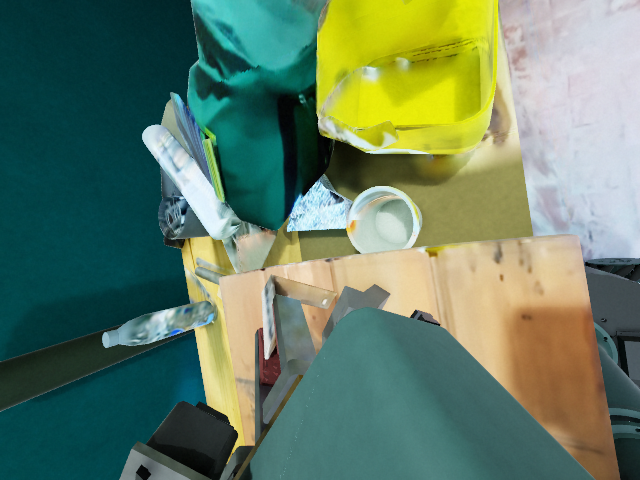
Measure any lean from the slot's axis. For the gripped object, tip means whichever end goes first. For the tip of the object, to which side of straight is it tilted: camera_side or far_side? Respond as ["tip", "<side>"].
["tip", "far_side"]

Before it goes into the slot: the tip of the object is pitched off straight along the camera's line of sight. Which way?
Away from the lens

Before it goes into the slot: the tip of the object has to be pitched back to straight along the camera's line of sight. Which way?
Toward the lens

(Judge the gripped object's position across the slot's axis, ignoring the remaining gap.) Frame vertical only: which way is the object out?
Toward the top

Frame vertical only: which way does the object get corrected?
Toward the bottom

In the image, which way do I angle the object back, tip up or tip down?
Tip down

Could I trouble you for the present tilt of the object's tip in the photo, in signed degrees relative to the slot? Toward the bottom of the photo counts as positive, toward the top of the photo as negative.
-3°

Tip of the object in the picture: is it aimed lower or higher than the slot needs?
higher
